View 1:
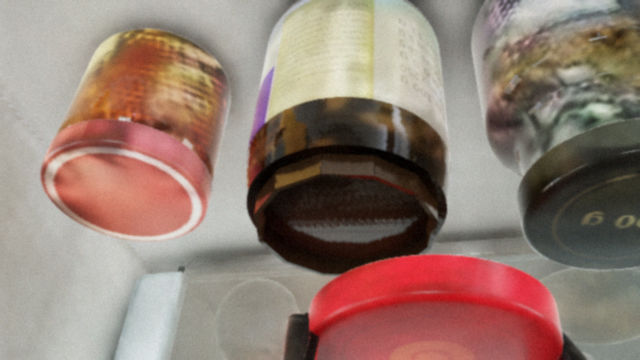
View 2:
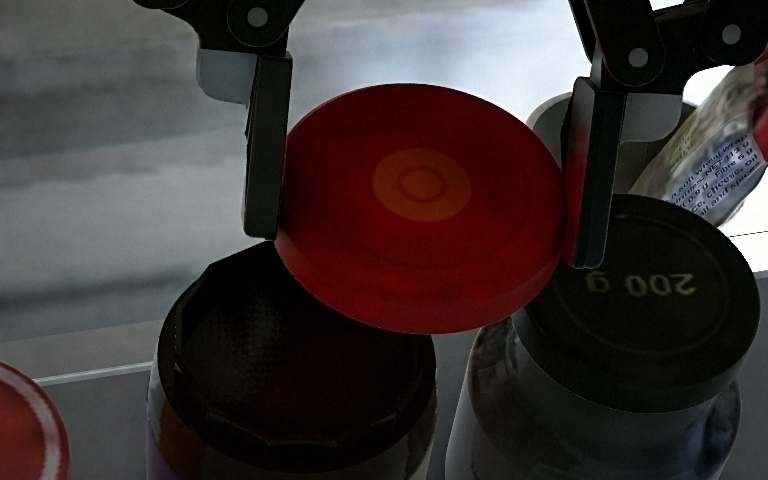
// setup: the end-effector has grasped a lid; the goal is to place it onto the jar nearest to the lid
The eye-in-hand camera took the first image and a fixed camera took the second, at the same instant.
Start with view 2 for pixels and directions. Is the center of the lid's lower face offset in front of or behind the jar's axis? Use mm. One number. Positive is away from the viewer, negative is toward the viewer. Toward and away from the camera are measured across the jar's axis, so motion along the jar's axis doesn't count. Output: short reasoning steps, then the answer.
View 2: leading end at (416, 218), jar at (299, 336)
View 1: leading end at (429, 319), jar at (344, 231)
Let g be the gap along the axis, d the offset away from view 2's camera, and s the offset to the right in view 2
s ≈ 21.5 mm
In view 2 it looks 28.1 mm out along the axis: 0.6 g + 0.8 d - 0.04 s = 28.1
In view 1 it looks 22.2 mm out along the axis: 0.83 g - 0.55 d + 0.09 s = 22.2
Solving: g = 32.3 mm, d = 11.9 mm
So: 11.9

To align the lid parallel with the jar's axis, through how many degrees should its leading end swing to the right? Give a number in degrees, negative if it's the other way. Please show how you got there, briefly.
Leading end at (416, 218)
10 mm back along its center line: (421, 187)
If it were straight, that would be at (421, 187)
The difference has a component of 0.2 px to the left
At about 4.72 px/mm, that's 0.2 / 4.72 = 0.0 mm
Its tail end leans asin(0.0 / 10) = 0° that way
So: 0

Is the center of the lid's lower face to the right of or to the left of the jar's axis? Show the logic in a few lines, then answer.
Leading end at (416, 218), jar at (299, 336)
Gap along the axis ≈ 32.4 mm
Pushed straight on, it lands at (399, 310)
Its miss has a component of 94.5 px to the right
Scale that way ≈ 4.39 px/mm
Offset = 94.5 / 4.39 = 21.5 mm
So: right
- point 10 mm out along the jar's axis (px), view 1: (343, 259)
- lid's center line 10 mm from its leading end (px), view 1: (431, 355)
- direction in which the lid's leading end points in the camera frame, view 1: [0.06, -0.77, 0.64]
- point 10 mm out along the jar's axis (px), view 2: (302, 309)
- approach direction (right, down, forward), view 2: [-0.11, 0.64, 0.76]
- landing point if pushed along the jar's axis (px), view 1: (422, 219)

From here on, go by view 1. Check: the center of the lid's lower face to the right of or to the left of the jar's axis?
right

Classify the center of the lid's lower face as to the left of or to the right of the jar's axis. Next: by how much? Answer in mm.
right, 23.7 mm
